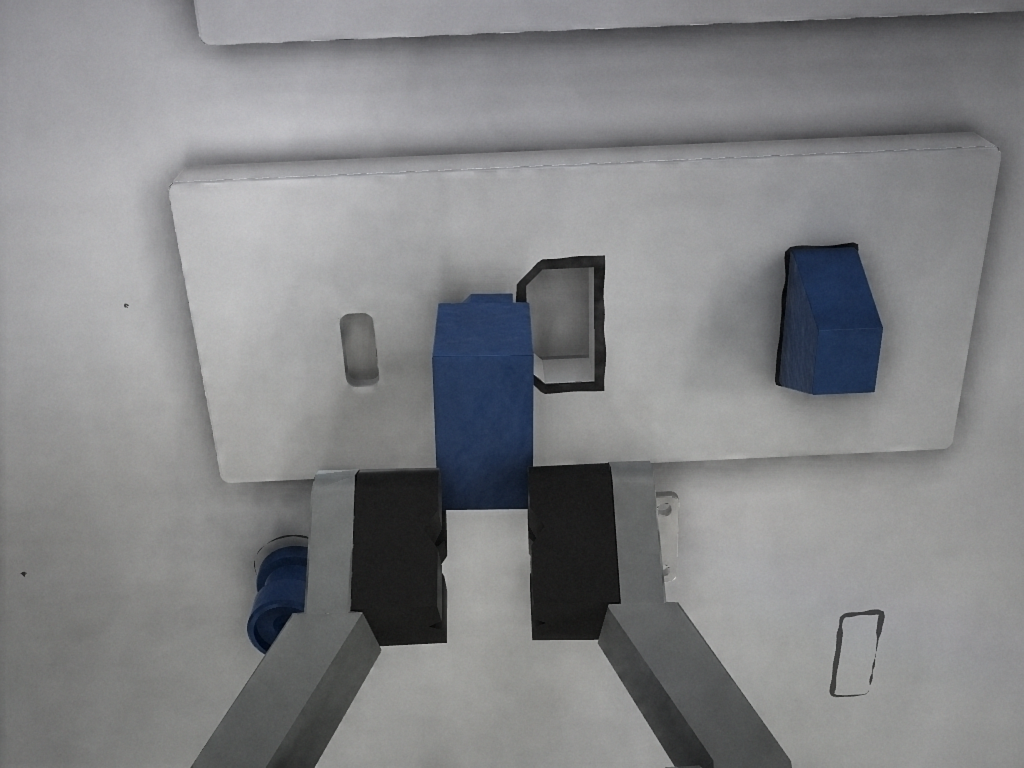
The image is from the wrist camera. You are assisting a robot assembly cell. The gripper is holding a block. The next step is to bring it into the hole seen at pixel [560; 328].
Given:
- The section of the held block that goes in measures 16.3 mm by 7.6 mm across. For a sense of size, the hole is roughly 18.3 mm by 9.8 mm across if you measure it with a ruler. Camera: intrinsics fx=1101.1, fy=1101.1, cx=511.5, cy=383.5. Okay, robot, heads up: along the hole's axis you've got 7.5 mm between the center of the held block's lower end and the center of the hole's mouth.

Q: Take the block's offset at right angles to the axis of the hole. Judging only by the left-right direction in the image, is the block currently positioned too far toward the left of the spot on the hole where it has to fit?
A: Yes
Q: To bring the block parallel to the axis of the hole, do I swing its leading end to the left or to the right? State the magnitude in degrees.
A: left, 1°
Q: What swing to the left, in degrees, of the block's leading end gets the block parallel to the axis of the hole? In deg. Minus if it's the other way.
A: 1
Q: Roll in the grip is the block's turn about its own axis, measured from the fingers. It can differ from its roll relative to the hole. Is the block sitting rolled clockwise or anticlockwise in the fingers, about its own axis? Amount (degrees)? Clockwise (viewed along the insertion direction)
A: clockwise, 1°
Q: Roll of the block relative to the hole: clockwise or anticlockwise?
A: clockwise
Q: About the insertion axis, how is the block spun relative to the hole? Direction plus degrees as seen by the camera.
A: CW 2°
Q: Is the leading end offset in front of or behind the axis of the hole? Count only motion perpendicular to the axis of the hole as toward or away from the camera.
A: in front
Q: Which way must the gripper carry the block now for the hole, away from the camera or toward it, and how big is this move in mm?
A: Away from the camera, 1.5 mm.
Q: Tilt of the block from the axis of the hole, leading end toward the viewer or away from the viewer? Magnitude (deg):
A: away, 1°
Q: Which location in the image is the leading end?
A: (485, 348)
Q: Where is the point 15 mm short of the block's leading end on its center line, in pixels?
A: (484, 397)
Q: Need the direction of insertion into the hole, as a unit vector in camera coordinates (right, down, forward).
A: [-0.03, -0.46, 0.89]
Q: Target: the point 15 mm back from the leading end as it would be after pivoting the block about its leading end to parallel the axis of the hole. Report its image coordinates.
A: (486, 399)
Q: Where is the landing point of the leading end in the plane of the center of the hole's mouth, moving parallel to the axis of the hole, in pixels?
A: (484, 326)
